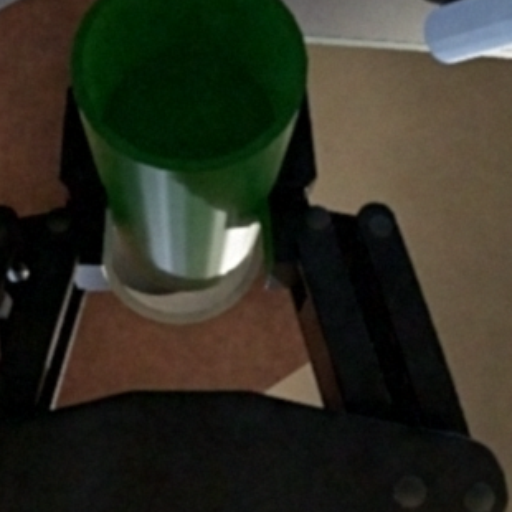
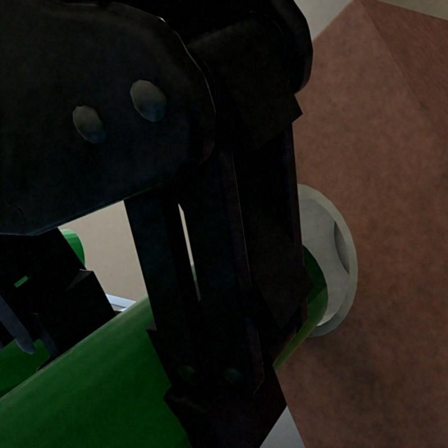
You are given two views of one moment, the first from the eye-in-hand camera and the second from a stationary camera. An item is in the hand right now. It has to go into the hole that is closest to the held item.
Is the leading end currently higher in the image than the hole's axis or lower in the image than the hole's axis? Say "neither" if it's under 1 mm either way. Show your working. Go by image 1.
Leading end at [187, 224], hole at [181, 238]
Gap along the axis ≈ 8.4 mm
Pushed straight in, it lands at [181, 223]
Its miss has a component of 15.1 px up in the image
Scale that way ≈ 4.34 px/mm
Offset = 15.1 / 4.34 = 3.5 mm
So: Higher
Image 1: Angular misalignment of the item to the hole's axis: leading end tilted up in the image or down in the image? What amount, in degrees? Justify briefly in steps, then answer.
Leading end at [187, 224]
50 mm back along its center line: [188, 141]
If it were straight, that would be at [242, 230]
The difference has a component of 89.6 px up in the image
At about 6.32 px/mm, that's 89.6 / 6.32 = 14.2 mm
Its tail end leans asin(14.2 / 50) = 16° that way, so its leading end points down in the image
So: Down, 16°
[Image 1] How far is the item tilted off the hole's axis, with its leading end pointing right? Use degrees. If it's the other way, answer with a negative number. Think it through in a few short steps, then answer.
Leading end at [187, 224]
50 mm back along its center line: [188, 141]
If it were straight, that would be at [242, 230]
The difference has a component of 50.1 px left
At about 6.19 px/mm, that's 50.1 / 6.19 = 8.1 mm
Its tail end leans asin(8.1 / 50) = 9° that way, so its leading end points right
So: 9
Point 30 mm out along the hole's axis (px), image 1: [207, 244]
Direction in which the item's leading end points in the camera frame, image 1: [0.02, 0.40, 0.92]
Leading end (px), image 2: [273, 280]
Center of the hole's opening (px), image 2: [295, 260]
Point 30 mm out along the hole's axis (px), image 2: [199, 285]
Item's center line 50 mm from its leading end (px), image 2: [115, 423]
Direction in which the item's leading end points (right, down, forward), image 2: [0.43, -0.36, 0.83]
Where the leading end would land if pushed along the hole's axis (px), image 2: [297, 273]
